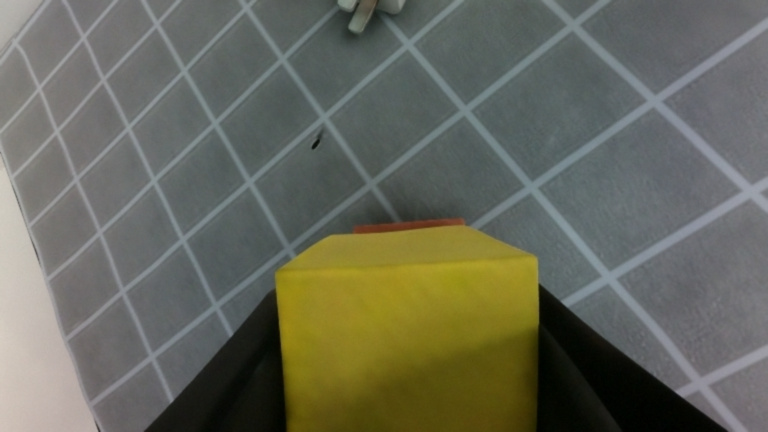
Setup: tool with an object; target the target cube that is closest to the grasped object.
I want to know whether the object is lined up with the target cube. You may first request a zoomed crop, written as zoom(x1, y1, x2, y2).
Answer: zoom(230, 152, 510, 432)
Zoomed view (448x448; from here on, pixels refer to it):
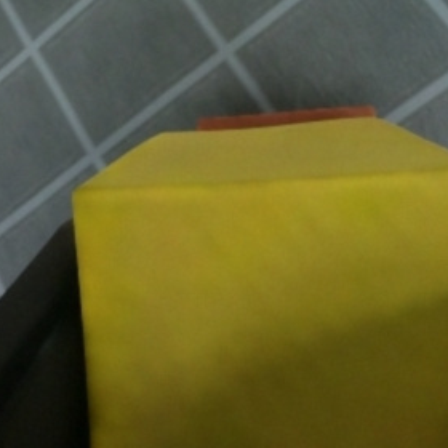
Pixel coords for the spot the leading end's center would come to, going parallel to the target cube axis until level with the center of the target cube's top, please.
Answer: (280, 225)
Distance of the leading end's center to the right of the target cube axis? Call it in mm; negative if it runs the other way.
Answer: 1
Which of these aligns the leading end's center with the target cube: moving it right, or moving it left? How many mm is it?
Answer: Left, 1 mm
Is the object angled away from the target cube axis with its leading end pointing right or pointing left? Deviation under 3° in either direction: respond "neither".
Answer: Left
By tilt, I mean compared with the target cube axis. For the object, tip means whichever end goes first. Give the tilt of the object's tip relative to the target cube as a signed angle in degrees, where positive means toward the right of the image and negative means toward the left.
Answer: -13°
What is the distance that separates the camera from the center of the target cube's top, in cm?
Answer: 8.1 cm
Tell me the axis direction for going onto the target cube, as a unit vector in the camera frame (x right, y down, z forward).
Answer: [0.27, 0.08, 0.96]
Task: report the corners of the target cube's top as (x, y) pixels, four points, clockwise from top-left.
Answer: (177, 119), (375, 103), (395, 323), (186, 315)
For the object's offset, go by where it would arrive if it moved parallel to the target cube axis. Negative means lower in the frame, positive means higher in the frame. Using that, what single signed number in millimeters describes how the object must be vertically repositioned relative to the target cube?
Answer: +2 mm
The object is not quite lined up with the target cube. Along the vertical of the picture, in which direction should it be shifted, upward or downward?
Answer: Upward
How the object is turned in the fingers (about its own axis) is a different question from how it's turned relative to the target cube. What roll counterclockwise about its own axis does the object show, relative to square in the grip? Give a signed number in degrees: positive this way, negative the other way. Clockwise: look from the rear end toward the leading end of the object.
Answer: -1
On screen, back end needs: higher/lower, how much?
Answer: Higher, 8°
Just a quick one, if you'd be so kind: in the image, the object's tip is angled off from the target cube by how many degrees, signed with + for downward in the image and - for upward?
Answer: -8°
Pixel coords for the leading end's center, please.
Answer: (271, 232)
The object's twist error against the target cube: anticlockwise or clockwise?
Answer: The twist error is clockwise.
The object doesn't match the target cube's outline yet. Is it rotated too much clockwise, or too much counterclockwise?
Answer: It's rotated too much clockwise.
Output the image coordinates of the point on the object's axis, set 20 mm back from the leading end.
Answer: (275, 293)
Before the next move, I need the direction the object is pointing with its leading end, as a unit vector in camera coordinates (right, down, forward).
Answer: [0.04, -0.06, 1.00]
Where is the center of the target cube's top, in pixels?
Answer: (277, 212)
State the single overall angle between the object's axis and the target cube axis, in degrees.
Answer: 16°
